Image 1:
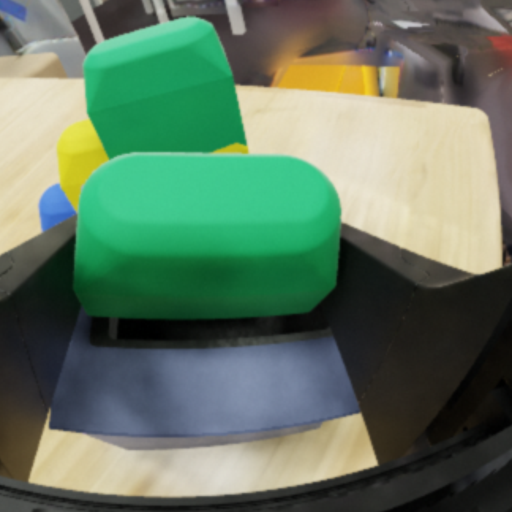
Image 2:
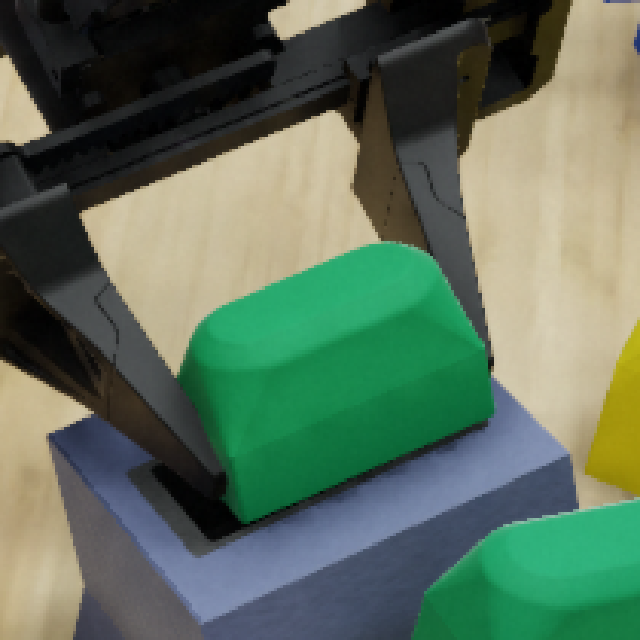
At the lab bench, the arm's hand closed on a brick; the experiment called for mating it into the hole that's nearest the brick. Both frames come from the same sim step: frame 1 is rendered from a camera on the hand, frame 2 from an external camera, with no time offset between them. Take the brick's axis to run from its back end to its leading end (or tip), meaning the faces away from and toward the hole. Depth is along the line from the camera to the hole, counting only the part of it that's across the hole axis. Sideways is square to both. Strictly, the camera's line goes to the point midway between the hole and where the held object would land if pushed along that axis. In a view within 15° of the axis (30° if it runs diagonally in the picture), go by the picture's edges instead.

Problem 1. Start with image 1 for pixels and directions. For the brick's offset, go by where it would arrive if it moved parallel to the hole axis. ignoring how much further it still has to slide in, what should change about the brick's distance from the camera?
make it closer
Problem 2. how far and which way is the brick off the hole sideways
7.9 mm left
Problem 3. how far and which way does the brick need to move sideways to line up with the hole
7.9 mm right
